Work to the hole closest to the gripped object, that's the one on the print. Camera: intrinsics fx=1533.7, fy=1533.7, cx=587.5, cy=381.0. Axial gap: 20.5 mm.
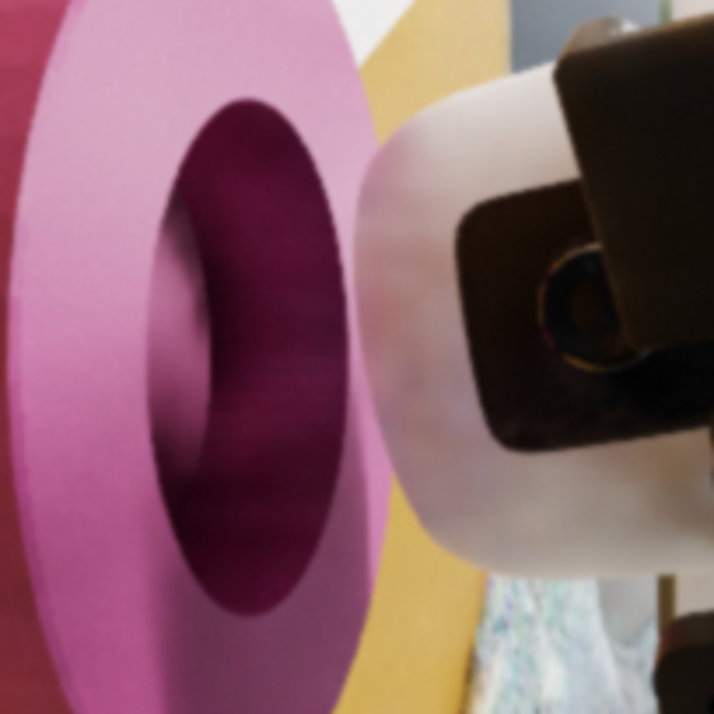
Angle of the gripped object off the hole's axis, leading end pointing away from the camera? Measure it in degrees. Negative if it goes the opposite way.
1

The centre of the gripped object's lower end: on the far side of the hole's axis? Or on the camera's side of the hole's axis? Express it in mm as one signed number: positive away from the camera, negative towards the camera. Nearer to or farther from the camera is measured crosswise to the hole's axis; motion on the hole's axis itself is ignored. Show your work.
Leading end at (425, 352), hole at (264, 358)
Gap along the axis ≈ 20.5 mm
Pushed straight in, it lands at (279, 351)
Its miss has a component of 15.6 px away from the camera
Scale that way ≈ 2.84 px/mm
Offset = 15.6 / 2.84 = 5.5 mm
Answer: 5.5

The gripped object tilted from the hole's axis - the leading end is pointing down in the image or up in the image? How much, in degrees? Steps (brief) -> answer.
Leading end at (425, 352)
20 mm back along its center line: (570, 326)
If it were straight, that would be at (572, 352)
The difference has a component of 26.2 px up in the image
At about 7.64 px/mm, that's 26.2 / 7.64 = 3.4 mm
Its tail end leans asin(3.4 / 20) = 10° that way, so its leading end points down in the image
Answer: 10 degrees down
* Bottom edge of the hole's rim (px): (264, 615)
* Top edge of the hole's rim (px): (263, 100)
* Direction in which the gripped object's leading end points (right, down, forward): [-0.97, 0.17, 0.19]
